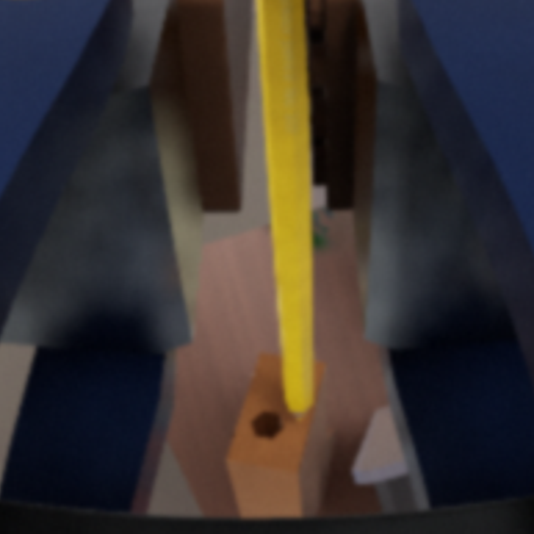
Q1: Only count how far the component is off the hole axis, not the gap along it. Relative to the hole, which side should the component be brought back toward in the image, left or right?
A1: Left
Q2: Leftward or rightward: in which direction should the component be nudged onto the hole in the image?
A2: Leftward
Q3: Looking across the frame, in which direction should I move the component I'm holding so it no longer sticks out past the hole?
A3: To the left.
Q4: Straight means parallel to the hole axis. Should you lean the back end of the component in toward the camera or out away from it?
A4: away
